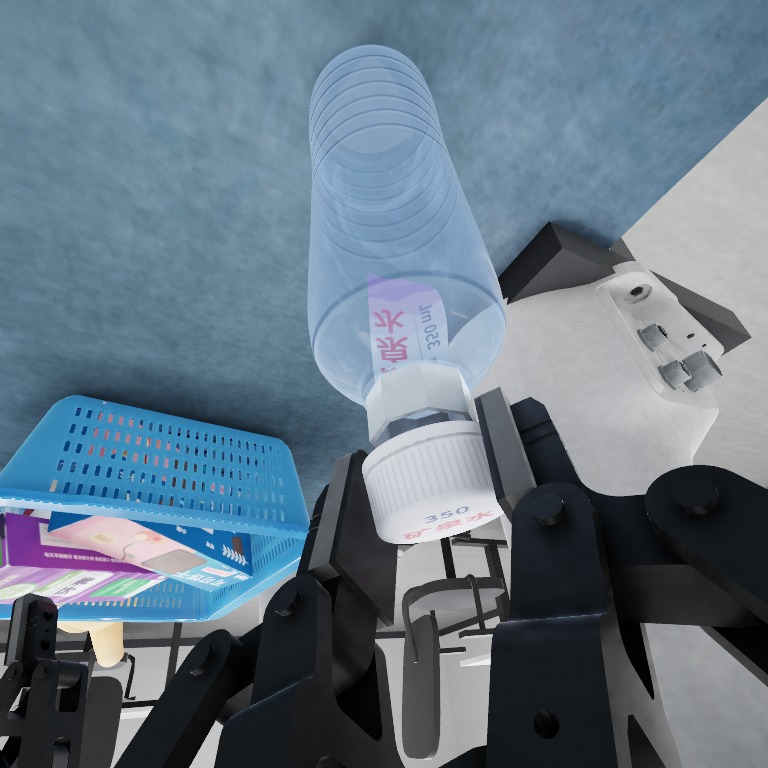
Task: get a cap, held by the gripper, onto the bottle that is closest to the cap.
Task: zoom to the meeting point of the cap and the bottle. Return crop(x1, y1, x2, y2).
crop(330, 340, 540, 550)
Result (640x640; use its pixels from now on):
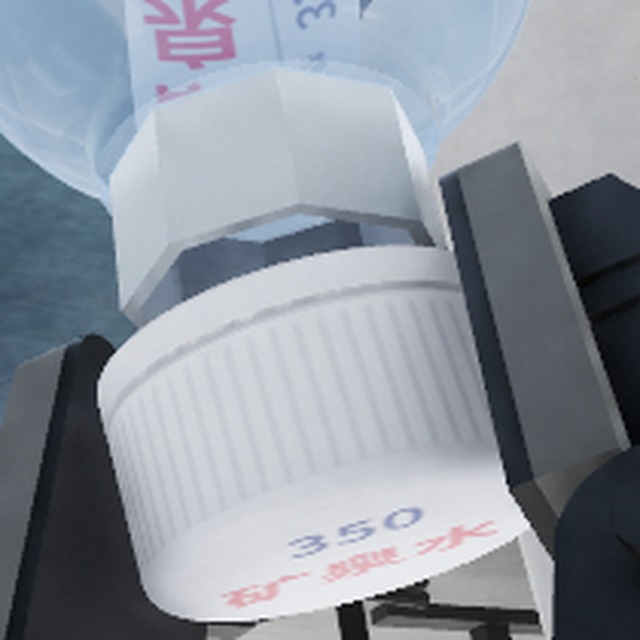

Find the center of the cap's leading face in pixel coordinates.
x=297, y=347

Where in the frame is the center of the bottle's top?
x=289, y=295

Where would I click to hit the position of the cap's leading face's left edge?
x=99, y=402

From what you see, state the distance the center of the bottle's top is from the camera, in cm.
11.9 cm

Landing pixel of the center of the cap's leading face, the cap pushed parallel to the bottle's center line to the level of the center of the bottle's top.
x=288, y=294

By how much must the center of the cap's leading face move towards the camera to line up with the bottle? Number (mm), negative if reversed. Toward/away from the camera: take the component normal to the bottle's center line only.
0

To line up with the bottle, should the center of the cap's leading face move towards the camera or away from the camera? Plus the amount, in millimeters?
0 mm

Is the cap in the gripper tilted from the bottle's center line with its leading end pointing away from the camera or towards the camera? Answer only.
towards
